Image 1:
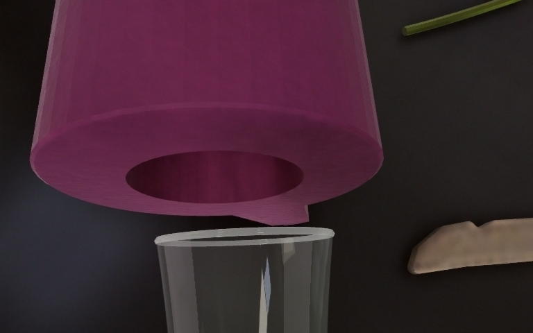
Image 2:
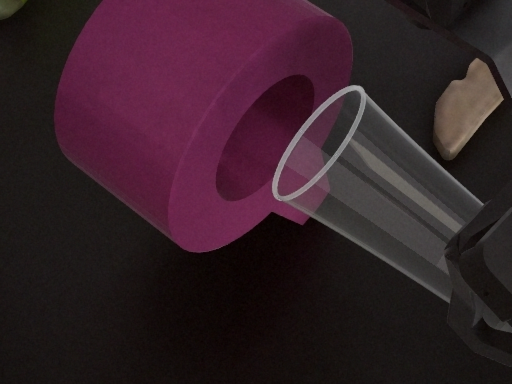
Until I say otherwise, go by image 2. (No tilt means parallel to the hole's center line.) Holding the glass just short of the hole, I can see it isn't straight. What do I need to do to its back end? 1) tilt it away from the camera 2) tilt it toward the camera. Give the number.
2

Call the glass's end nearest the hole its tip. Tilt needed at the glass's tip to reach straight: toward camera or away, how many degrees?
Away, 4.2°

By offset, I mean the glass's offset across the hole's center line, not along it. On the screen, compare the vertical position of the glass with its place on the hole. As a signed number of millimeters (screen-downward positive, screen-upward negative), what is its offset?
-9 mm

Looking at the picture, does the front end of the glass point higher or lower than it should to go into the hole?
higher

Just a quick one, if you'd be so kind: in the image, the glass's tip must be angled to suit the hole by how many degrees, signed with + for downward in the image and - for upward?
+2.7°
